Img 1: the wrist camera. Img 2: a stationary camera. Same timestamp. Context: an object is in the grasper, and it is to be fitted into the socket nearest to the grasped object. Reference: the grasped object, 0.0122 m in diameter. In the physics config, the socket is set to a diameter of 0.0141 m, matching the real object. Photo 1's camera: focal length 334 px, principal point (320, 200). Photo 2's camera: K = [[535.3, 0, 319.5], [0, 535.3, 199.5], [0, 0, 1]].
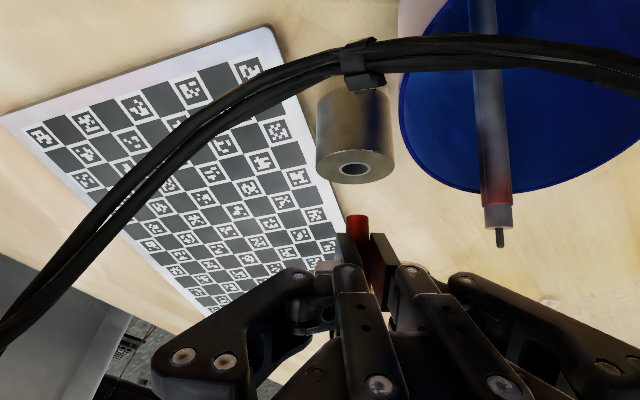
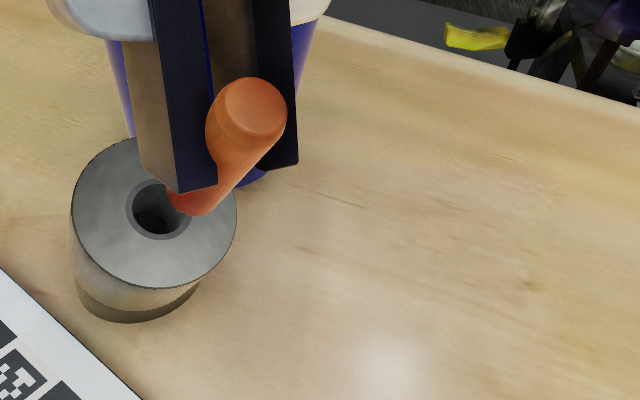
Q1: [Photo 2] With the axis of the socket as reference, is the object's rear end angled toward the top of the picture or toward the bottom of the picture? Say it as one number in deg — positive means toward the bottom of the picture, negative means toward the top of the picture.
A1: +1
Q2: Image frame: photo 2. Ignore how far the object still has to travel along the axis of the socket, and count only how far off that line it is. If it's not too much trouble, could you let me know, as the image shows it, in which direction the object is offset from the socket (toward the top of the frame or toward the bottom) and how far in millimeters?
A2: Toward the bottom of the frame, 4 mm
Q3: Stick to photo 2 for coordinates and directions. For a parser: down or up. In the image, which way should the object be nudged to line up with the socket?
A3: up
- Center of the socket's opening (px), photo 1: (354, 169)
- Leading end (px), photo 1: (356, 217)
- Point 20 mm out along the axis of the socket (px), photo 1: (355, 204)
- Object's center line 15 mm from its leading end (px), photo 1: (357, 245)
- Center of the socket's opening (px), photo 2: (159, 208)
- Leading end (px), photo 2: (193, 191)
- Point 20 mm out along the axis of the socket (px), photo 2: (175, 182)
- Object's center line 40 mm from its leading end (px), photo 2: (252, 111)
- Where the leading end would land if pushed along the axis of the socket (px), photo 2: (170, 223)
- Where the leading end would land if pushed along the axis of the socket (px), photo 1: (355, 173)
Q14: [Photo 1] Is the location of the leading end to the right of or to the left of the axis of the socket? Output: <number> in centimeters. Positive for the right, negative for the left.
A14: +0.1
